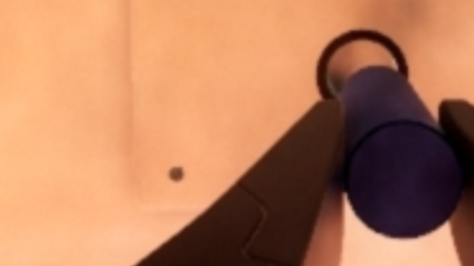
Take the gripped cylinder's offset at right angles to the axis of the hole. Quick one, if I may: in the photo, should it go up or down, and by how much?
Up, 1.6 mm
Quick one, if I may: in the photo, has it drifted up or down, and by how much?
Down, 1.6 mm
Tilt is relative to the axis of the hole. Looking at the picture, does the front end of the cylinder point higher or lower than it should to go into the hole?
lower
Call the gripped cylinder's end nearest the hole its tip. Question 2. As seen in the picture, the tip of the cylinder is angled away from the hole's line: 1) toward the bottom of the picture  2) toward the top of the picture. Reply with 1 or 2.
1
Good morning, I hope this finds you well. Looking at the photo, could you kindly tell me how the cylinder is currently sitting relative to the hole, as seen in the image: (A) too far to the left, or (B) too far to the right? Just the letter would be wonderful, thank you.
B
